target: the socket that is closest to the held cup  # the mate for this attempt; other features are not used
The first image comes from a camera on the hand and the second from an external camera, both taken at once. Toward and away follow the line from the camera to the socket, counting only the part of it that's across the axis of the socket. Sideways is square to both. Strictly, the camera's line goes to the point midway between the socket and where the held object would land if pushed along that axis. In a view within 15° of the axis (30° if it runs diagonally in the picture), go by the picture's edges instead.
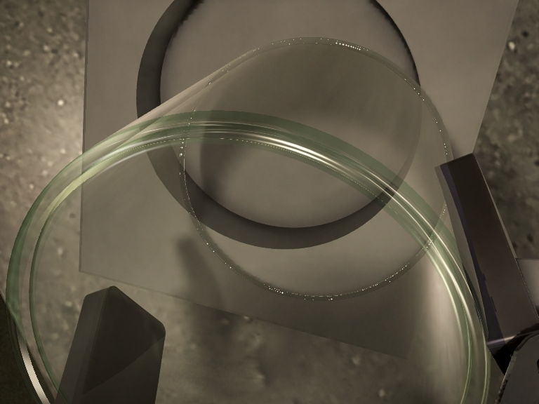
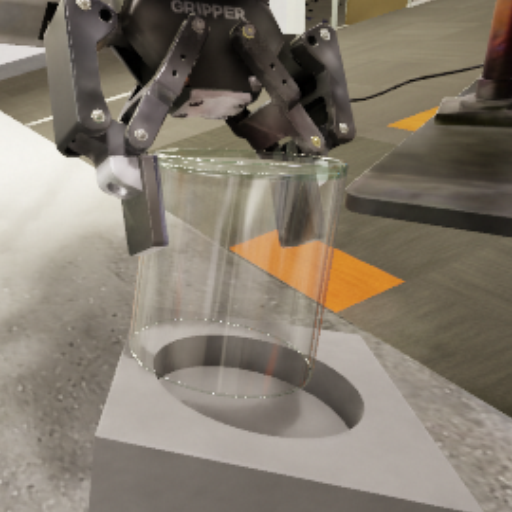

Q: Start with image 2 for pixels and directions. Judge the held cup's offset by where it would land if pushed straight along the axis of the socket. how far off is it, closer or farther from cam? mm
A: farther, 14 mm
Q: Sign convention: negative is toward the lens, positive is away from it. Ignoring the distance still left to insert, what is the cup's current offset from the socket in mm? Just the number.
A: 14
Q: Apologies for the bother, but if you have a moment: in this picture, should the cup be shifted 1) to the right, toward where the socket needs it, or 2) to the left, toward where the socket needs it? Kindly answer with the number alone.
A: 1
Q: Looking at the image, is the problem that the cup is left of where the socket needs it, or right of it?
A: It's left of it.
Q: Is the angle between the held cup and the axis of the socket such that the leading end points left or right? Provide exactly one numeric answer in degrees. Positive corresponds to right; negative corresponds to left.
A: 1.4
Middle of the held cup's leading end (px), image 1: [310, 178]
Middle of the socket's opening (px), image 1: [270, 116]
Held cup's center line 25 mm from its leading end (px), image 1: [296, 209]
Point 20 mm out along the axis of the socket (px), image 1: [253, 131]
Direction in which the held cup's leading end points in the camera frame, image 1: [0.21, -0.35, 0.91]
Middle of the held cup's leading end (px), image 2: [216, 354]
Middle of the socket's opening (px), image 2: [252, 377]
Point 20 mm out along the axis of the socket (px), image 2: [261, 335]
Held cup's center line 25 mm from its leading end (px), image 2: [223, 304]
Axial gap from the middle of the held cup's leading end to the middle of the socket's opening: 1 mm
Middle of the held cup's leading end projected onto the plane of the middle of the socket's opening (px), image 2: [216, 355]
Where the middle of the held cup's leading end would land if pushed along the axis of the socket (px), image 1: [310, 177]
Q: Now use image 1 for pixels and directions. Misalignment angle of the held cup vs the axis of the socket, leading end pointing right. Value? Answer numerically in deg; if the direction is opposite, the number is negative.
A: -1.2
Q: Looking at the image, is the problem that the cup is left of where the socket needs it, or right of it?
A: It's right of it.
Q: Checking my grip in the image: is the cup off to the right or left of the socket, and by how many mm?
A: Right, 12 mm
